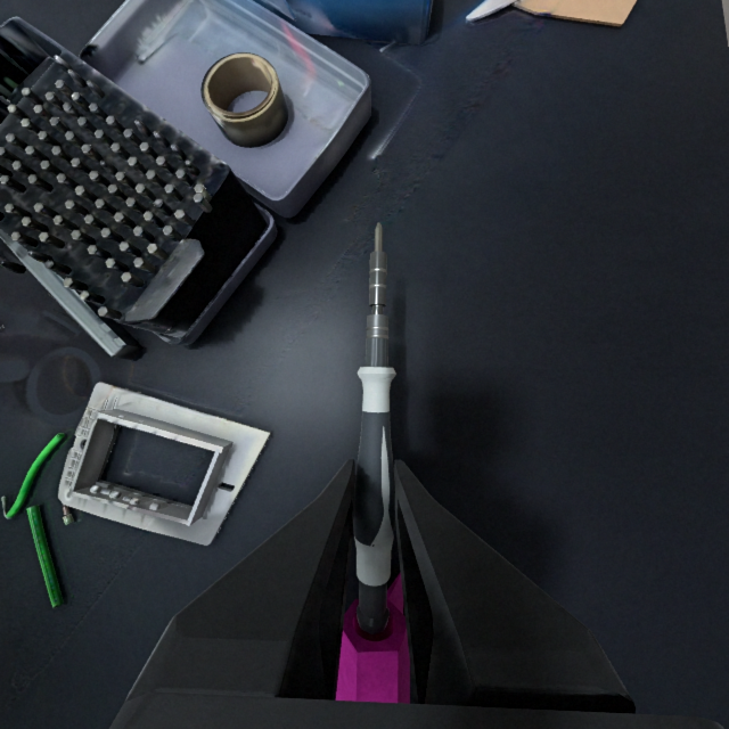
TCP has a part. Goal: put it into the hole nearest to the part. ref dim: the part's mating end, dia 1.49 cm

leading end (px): [372, 619]
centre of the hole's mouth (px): [374, 622]
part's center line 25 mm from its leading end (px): [373, 556]
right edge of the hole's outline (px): [395, 623]
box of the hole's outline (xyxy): [352, 605, 395, 641]
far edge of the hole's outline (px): [374, 605]
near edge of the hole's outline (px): [373, 641]
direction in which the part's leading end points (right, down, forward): [-0.02, 1.00, -0.03]
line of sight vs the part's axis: 48 degrees

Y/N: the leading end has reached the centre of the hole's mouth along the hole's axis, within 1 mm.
yes
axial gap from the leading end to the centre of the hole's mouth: 0.6 mm
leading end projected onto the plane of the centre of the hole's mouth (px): [372, 621]

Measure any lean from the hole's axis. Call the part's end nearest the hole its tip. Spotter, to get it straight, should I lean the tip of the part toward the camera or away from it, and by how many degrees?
Toward the camera, 4°

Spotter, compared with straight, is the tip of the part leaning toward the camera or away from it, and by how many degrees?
Away from the camera, 4°

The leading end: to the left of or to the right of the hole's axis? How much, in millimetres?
0.6 mm left
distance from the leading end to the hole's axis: 0.6 mm
